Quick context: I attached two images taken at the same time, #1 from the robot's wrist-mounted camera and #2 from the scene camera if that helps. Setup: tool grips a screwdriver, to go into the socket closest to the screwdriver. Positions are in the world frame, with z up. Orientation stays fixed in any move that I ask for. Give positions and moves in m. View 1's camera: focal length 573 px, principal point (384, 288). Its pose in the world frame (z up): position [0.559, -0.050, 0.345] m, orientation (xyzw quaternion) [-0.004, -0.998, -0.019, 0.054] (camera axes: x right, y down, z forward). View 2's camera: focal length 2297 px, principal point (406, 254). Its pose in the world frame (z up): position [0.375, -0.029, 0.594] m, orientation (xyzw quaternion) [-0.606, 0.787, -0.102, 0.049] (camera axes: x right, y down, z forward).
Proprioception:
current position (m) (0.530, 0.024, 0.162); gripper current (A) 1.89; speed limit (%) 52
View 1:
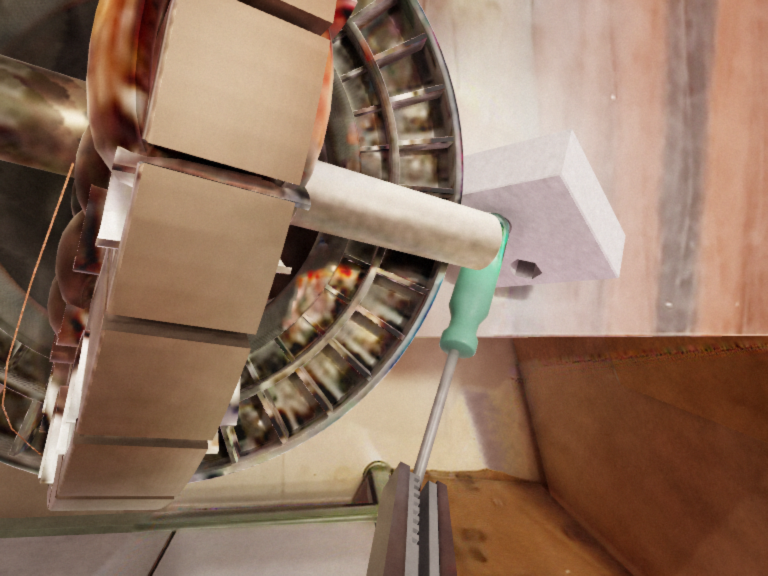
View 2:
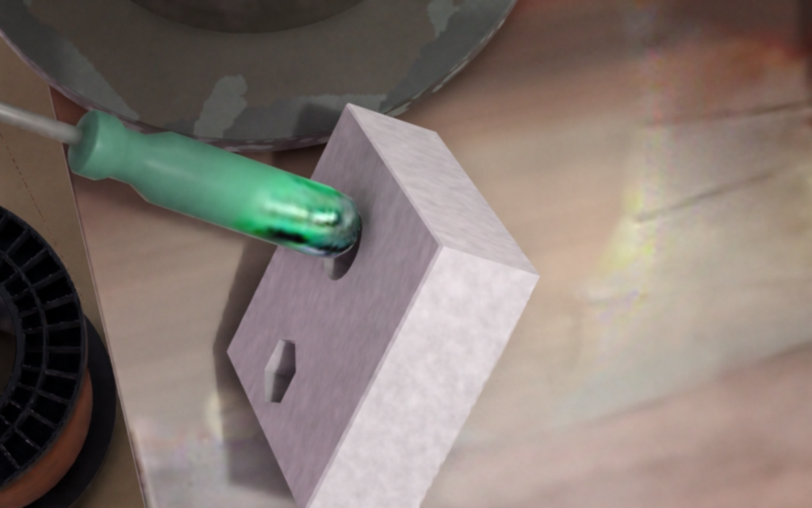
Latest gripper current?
1.89 A

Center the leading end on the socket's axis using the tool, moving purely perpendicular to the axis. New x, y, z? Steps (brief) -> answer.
Now at (0.530, 0.024, 0.162)
Move by (0.000, 0.003, -0.005)
x: 0.530 + 0.000 = 0.530
y: 0.024 + 0.003 = 0.027
z: 0.162 - 0.005 = 0.157
Final answer: (0.530, 0.027, 0.157)
